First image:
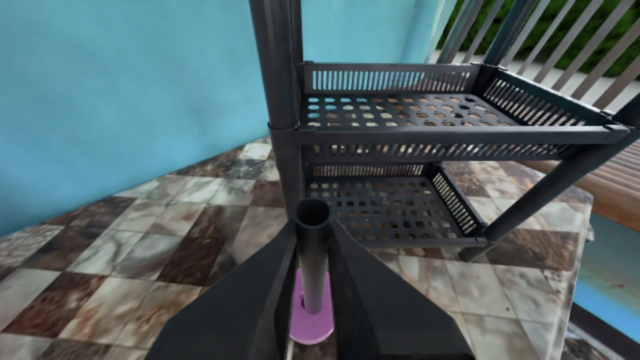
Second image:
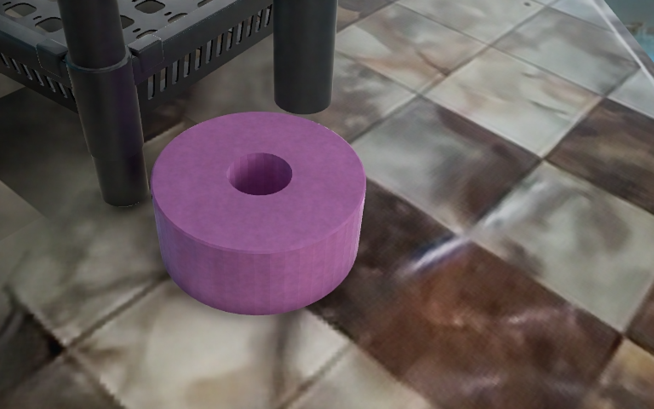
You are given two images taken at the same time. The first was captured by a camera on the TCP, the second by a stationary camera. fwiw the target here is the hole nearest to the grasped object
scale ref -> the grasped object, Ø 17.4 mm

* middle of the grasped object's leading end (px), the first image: (313, 303)
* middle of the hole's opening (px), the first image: (309, 298)
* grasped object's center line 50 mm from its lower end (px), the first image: (313, 284)
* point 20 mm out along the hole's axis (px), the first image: (309, 293)
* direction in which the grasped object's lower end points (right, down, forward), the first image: [-0.02, 0.73, 0.69]
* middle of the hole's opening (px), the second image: (259, 173)
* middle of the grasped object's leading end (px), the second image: (302, 97)
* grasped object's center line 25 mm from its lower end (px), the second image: (304, 21)
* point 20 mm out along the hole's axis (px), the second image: (259, 125)
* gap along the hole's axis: 3.4 cm
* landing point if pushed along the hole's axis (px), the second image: (299, 181)
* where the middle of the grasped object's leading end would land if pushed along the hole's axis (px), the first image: (314, 312)
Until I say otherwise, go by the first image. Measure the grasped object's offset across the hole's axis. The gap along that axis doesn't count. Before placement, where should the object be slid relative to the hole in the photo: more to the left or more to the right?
It should be slid more to the left.
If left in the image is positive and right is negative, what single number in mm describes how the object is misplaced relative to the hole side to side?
-5 mm
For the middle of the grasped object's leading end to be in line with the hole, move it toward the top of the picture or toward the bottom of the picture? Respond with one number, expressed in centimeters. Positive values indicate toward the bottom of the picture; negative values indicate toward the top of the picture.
-1.3
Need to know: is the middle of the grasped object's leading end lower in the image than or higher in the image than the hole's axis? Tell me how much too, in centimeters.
lower, 1.3 cm
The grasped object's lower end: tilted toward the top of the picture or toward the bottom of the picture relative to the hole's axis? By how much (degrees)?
down, 1.0 deg
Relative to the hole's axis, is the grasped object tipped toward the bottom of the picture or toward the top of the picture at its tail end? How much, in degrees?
up, 1.0 deg
